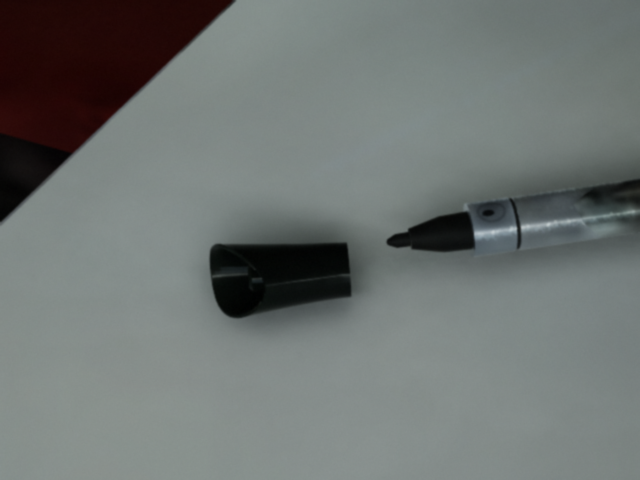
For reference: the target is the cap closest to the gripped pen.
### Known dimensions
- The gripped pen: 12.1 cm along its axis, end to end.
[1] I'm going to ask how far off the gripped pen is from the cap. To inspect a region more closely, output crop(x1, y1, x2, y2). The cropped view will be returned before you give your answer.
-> crop(320, 170, 520, 370)
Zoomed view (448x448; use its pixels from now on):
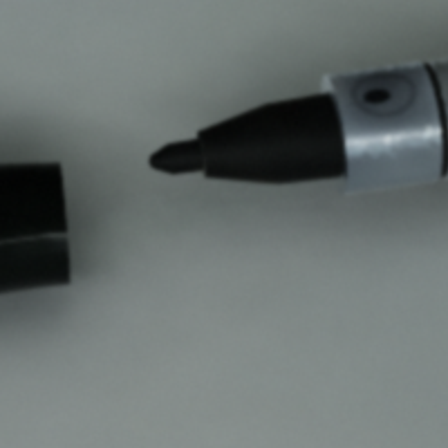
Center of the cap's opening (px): (64, 223)
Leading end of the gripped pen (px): (148, 162)
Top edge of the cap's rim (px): (60, 168)
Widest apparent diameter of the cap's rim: 108 px
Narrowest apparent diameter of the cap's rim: 3 px
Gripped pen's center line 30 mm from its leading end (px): (381, 128)
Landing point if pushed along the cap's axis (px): (60, 169)

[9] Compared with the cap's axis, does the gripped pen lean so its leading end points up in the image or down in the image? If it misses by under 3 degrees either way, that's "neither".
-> Down

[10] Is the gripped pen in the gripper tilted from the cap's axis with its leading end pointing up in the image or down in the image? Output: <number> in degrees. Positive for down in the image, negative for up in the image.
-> 4
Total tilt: 5 degrees
